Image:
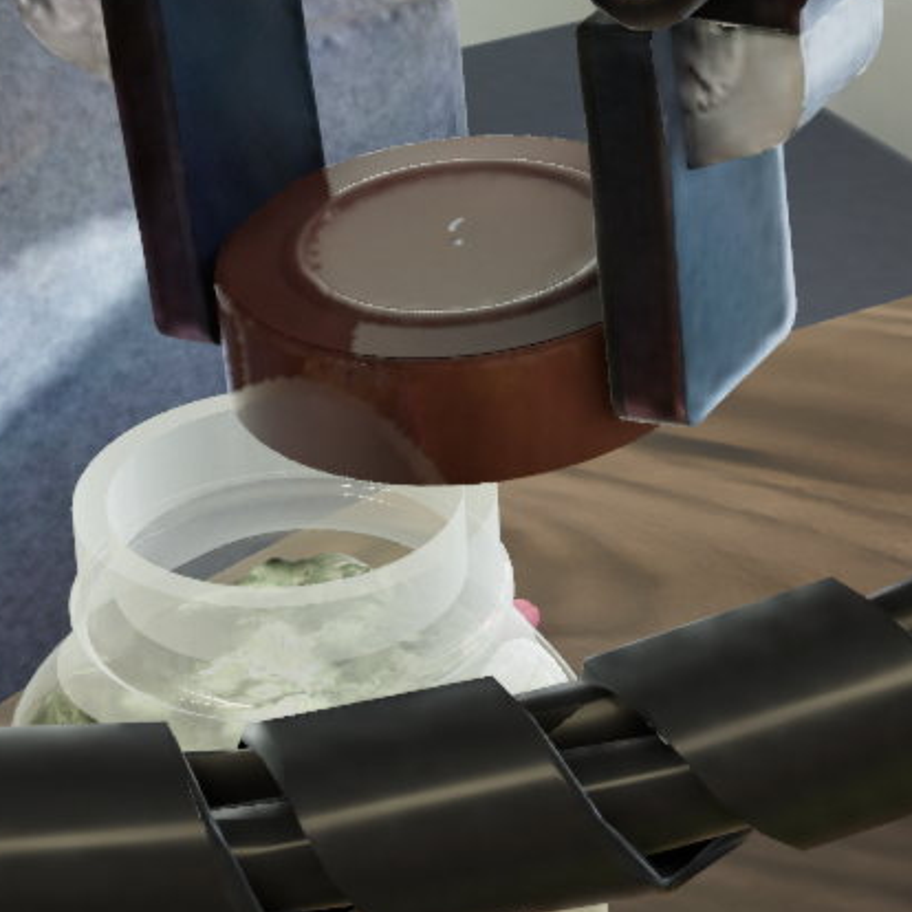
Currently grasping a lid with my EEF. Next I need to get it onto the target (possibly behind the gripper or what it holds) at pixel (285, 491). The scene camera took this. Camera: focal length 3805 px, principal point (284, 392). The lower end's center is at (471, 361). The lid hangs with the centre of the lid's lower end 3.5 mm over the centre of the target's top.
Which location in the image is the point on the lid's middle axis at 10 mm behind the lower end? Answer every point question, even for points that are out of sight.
(460, 264)
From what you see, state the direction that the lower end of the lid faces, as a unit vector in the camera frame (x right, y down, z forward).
[0.11, 0.87, 0.49]
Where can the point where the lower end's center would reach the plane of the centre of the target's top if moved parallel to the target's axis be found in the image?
(472, 395)
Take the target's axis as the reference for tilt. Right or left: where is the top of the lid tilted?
left
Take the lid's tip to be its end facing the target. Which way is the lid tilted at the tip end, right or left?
Right
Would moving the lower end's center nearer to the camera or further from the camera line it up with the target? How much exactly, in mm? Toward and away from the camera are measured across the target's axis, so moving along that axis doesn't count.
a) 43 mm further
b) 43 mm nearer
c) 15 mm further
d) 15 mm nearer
d
